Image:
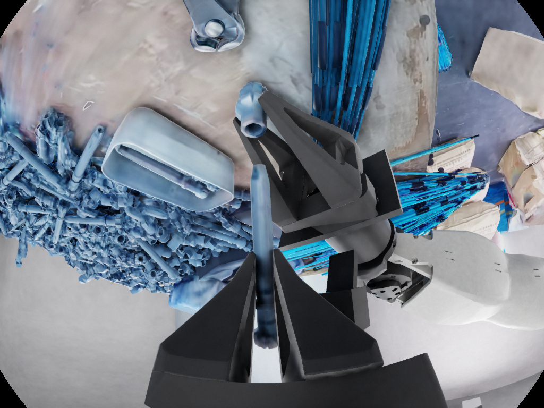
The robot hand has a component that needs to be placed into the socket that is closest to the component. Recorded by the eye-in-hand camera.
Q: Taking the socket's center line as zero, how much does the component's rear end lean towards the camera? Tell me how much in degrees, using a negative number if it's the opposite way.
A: -20
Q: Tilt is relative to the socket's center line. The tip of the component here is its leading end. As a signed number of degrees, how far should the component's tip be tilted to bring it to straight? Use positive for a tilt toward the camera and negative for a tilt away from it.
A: -20°
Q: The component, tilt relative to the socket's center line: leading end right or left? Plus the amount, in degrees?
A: Left, 1°
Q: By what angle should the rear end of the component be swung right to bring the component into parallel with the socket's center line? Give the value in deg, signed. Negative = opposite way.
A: -1
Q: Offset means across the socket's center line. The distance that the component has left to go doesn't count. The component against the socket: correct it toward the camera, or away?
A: toward the camera
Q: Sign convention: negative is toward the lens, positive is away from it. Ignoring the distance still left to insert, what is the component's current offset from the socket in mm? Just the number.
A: 6.0
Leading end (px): (258, 165)
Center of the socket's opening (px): (253, 129)
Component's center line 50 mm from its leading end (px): (264, 259)
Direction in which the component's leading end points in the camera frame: [-0.06, -0.99, 0.09]
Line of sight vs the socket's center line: 45°
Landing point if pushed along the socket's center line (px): (257, 136)
